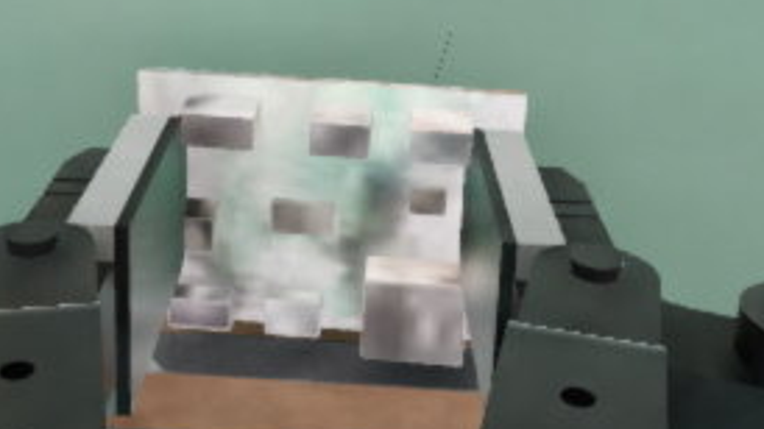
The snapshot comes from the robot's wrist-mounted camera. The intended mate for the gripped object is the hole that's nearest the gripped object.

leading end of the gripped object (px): (319, 339)
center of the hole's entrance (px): (320, 360)
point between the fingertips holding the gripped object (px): (322, 207)
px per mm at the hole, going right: 7.1
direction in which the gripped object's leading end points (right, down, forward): [-0.03, 0.95, 0.32]
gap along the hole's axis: 1.9 mm
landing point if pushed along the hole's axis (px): (319, 352)
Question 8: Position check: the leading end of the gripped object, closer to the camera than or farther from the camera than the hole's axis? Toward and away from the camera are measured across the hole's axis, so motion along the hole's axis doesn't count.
farther
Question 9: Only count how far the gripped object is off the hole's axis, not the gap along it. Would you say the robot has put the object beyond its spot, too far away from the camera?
Yes
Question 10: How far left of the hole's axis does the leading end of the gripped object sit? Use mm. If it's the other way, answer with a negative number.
0.1
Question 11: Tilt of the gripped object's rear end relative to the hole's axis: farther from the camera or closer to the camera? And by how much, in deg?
closer, 10°
